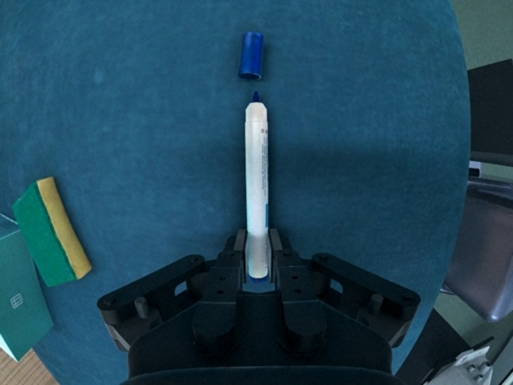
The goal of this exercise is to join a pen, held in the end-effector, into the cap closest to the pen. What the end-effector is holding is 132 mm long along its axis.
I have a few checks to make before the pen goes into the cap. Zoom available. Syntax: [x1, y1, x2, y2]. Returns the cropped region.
[200, 30, 300, 130]
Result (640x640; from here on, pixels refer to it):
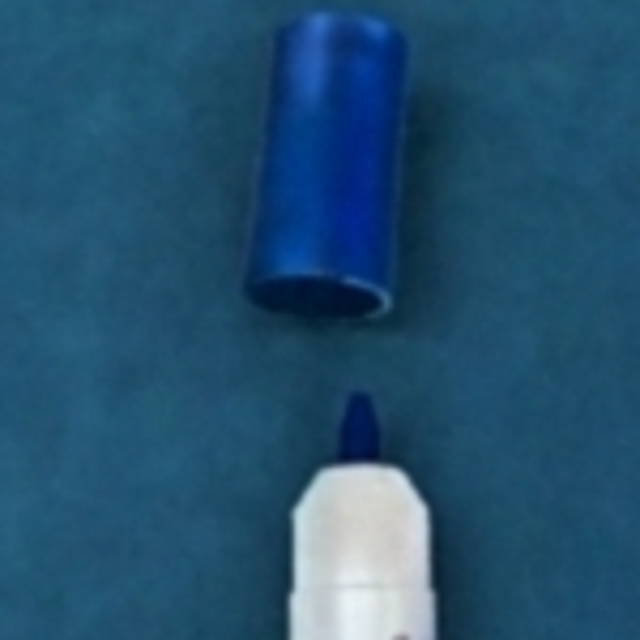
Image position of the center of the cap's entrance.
(316, 299)
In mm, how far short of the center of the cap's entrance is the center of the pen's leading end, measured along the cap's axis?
10.0 mm
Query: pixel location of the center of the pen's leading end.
(359, 394)
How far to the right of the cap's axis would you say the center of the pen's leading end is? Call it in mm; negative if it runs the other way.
+5.1
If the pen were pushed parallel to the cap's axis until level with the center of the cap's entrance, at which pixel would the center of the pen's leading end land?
(367, 301)
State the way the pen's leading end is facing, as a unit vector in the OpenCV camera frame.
[-0.01, -0.98, -0.21]
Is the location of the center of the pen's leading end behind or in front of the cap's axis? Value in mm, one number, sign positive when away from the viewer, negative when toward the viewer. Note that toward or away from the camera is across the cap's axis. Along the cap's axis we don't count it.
-0.7
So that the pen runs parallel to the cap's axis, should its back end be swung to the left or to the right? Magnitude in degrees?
5° left
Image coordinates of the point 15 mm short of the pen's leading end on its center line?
(361, 541)
